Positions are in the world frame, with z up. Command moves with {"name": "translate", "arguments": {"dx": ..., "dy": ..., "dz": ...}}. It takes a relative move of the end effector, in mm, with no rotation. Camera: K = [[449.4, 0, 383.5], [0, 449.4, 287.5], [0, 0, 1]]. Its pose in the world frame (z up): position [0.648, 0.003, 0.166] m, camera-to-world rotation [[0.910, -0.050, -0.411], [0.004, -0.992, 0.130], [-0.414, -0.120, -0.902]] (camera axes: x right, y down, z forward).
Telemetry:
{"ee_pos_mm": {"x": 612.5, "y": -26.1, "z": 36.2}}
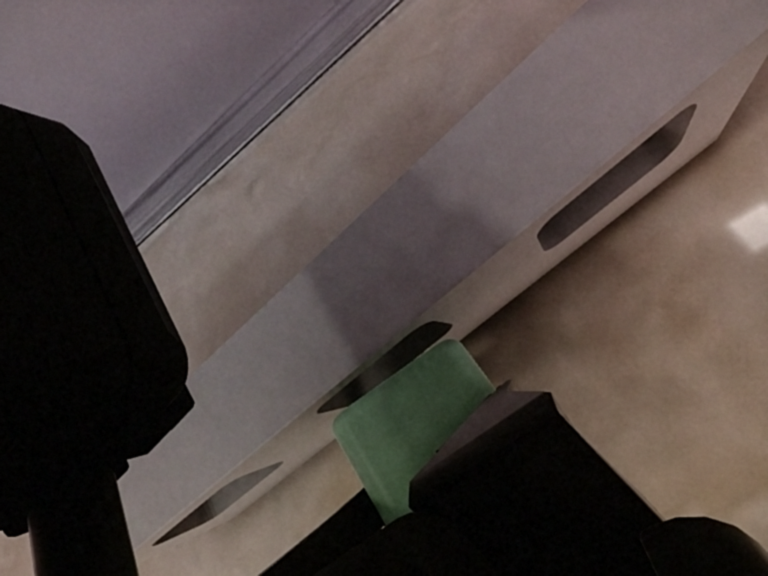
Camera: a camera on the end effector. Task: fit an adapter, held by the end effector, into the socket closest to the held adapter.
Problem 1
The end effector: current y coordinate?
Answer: -26.1 mm
